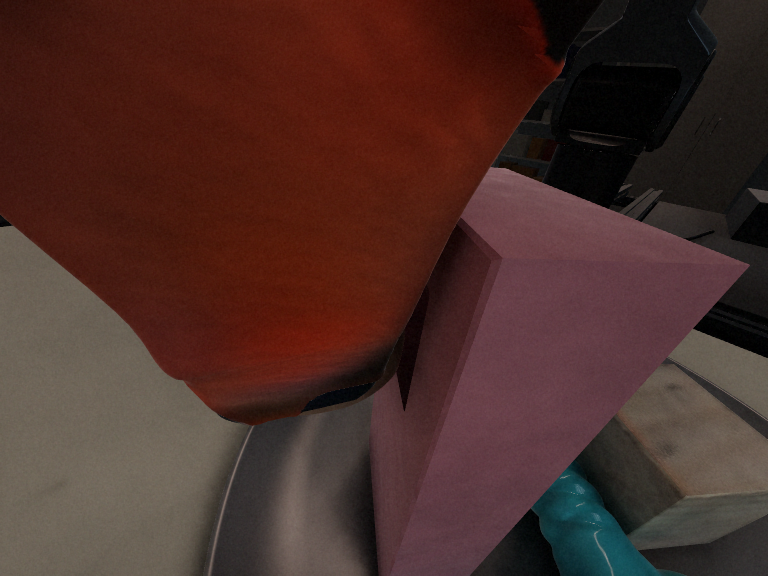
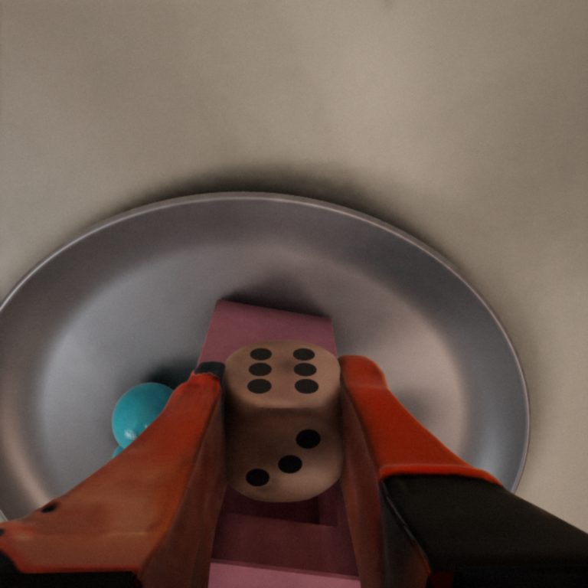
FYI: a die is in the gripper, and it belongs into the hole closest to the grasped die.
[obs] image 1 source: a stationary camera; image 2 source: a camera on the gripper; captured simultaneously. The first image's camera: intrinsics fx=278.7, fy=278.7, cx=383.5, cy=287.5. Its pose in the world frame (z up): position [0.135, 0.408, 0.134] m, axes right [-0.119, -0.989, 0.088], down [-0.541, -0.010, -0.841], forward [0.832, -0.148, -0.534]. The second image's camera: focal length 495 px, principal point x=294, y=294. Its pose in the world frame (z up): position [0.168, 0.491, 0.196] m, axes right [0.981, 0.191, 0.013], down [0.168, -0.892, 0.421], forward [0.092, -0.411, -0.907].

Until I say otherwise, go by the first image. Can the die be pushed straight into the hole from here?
Not yet. Swing the die's tail end 4 degrees toward the top of the picture and 9 degrees further from the camera, pivoting on its leading end. Then push it straight in.
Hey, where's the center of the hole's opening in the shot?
x=400, y=310
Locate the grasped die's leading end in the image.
x=382, y=309
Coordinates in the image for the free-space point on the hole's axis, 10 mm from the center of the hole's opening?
x=356, y=311
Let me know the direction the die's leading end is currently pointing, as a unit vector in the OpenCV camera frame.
[0.95, -0.05, 0.30]
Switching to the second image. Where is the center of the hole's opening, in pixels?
x=277, y=471
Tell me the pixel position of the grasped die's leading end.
x=280, y=460
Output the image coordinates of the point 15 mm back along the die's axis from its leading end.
x=281, y=415
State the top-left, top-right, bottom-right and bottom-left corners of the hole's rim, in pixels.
x=226, y=424, x=329, y=439, x=338, y=527, x=211, y=510
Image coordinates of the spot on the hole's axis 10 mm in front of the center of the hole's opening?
x=284, y=441
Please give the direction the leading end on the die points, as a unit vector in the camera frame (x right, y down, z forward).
[-0.03, 0.89, 0.45]
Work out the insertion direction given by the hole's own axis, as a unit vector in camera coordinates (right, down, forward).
[-0.19, 0.89, 0.41]
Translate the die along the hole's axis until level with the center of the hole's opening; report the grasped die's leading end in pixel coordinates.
x=278, y=471
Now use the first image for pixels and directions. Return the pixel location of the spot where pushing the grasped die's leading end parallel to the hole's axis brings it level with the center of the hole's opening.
x=400, y=309
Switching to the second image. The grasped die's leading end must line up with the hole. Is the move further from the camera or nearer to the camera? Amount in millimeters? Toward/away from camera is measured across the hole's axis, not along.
further, 0.2 mm
